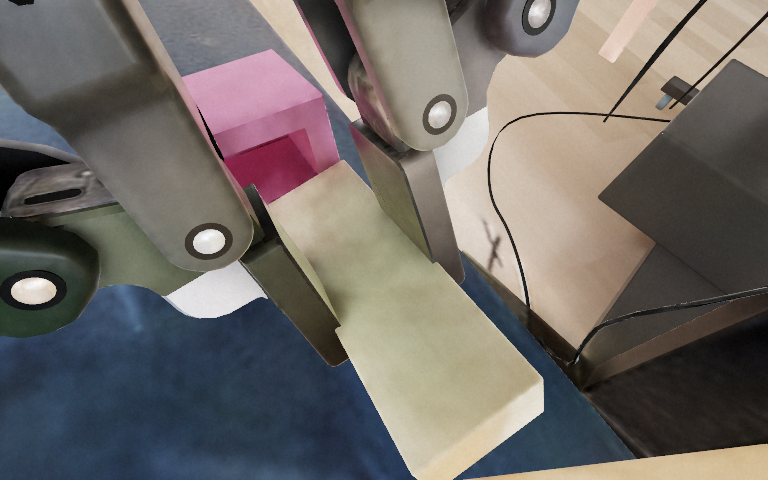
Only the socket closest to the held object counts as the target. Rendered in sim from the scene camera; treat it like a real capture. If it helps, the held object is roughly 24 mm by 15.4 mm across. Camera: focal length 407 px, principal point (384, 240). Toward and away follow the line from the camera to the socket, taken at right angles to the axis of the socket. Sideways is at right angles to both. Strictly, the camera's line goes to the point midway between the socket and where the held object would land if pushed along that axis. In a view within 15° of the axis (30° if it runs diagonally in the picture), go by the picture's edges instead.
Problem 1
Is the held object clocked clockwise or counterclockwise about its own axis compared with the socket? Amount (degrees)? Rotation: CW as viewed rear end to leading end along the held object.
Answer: counterclockwise, 10 degrees
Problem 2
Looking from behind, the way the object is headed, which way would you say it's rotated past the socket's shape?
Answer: Counterclockwise.
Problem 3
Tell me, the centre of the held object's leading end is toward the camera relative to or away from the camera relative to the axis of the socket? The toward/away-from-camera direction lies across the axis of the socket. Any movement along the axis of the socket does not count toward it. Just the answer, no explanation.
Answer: away
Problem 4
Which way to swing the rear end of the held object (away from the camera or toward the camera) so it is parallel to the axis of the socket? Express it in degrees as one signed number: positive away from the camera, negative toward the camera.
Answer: -3
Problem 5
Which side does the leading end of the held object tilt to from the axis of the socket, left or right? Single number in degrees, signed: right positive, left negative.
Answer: -1
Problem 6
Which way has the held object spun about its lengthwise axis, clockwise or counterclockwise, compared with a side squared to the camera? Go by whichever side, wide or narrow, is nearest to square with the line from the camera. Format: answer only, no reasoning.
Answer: clockwise
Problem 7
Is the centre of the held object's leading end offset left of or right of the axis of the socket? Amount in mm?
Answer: right, 7 mm
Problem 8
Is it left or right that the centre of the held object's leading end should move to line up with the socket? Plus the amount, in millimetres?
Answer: left, 7 mm
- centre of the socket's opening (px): (269, 172)
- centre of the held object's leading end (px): (317, 200)
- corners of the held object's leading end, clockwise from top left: (267, 204), (343, 158), (361, 197), (293, 240)
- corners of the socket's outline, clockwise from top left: (209, 162), (305, 127), (321, 180), (236, 214)
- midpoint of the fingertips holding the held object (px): (379, 295)
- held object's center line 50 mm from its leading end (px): (405, 326)
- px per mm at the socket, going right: 3.9
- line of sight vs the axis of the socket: 28 degrees
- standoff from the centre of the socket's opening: 1 mm
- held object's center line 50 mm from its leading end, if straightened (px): (399, 322)
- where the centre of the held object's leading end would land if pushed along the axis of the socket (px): (316, 199)
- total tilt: 3 degrees
